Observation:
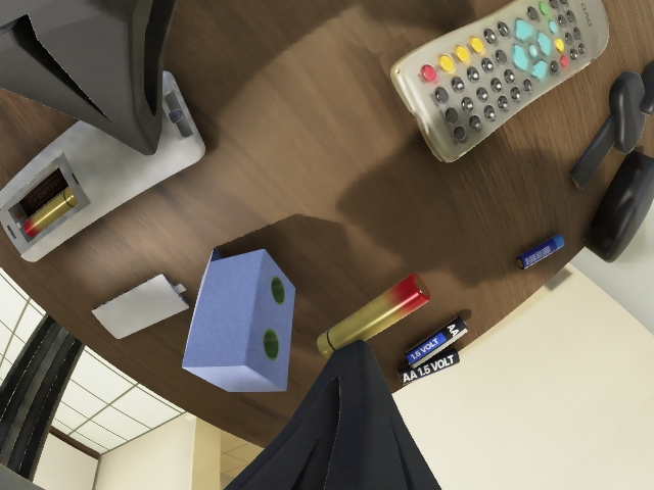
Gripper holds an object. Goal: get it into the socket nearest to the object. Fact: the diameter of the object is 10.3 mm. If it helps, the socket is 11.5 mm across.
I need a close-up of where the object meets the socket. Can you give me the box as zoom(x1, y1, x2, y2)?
zoom(210, 240, 410, 440)
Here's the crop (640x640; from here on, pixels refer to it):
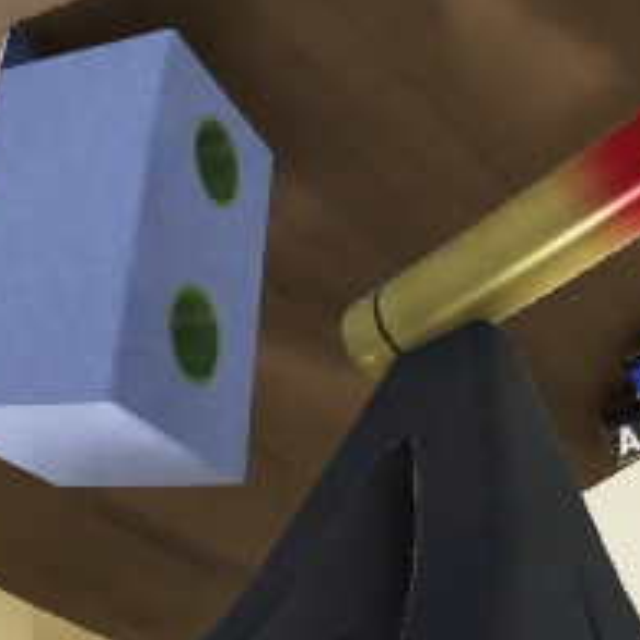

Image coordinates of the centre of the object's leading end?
(368, 346)

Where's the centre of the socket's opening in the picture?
(195, 334)

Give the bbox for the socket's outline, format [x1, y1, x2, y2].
[171, 289, 217, 380]

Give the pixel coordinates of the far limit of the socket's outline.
(217, 333)

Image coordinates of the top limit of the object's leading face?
(352, 307)

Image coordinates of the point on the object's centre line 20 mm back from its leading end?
(495, 268)

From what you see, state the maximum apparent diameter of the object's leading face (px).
86

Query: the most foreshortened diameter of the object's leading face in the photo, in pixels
54

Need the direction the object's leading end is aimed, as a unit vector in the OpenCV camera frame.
[-0.68, 0.59, 0.45]

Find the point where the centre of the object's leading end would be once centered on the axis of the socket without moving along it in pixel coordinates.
(361, 315)

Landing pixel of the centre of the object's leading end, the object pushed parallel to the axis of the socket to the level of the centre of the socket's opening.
(203, 363)

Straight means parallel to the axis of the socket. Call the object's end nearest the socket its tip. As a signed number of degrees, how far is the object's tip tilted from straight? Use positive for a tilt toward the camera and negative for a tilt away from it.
-21°

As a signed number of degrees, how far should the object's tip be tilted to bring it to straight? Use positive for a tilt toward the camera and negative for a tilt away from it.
+21°

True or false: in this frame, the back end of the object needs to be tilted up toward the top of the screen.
False

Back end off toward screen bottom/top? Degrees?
Toward screen top, 19°

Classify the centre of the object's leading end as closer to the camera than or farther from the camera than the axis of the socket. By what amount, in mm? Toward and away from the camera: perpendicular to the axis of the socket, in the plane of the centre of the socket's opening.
1.1 mm farther

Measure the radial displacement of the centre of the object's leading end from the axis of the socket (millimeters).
3.9
